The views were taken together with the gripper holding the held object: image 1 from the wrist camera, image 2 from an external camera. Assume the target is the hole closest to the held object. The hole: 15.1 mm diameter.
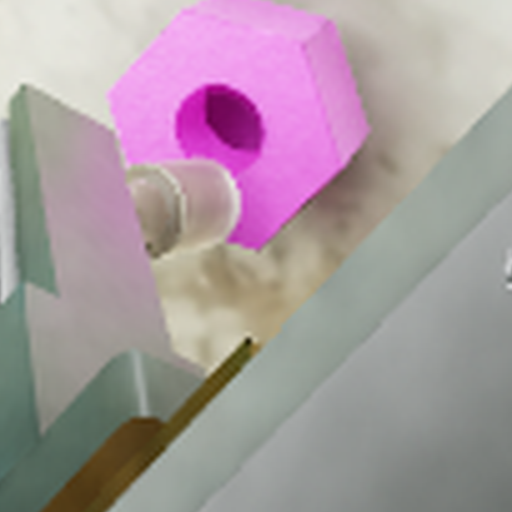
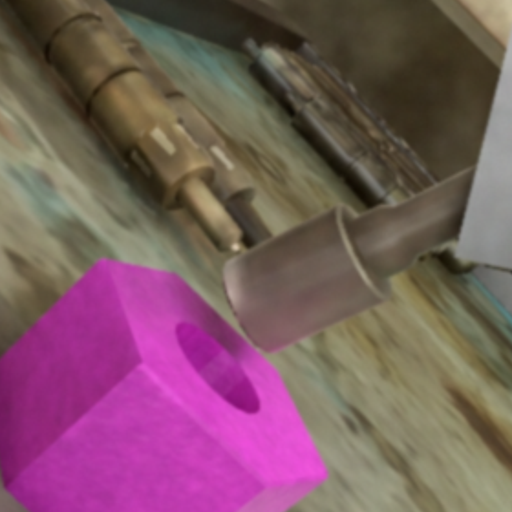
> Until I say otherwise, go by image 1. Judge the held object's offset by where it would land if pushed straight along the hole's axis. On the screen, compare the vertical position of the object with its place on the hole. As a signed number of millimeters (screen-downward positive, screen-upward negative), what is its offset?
+10 mm
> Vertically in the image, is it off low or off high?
Low
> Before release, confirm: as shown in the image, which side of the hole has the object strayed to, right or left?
Left
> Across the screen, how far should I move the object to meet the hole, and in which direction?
1 mm to the right
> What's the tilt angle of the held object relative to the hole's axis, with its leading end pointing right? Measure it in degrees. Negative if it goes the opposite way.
12.1
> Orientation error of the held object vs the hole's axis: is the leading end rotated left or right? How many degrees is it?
right, 12.1°
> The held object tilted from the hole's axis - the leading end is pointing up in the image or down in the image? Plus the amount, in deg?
down, 10.6°
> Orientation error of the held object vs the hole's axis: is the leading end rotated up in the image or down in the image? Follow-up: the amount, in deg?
down, 10.6°
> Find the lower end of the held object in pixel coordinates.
[202, 201]
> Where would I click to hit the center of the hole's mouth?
[219, 130]
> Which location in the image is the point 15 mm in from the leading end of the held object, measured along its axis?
[151, 209]
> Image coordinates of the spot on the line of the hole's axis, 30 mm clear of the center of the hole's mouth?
[155, 181]
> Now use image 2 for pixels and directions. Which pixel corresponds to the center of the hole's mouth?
[218, 367]
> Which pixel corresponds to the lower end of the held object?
[249, 307]
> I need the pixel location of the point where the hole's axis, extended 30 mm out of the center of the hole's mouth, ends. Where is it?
[401, 205]
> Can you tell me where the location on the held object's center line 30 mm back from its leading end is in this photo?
[462, 203]
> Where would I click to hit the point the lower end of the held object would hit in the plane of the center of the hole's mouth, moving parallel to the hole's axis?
[218, 334]
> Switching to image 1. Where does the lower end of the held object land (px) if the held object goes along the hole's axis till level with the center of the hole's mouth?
[212, 191]
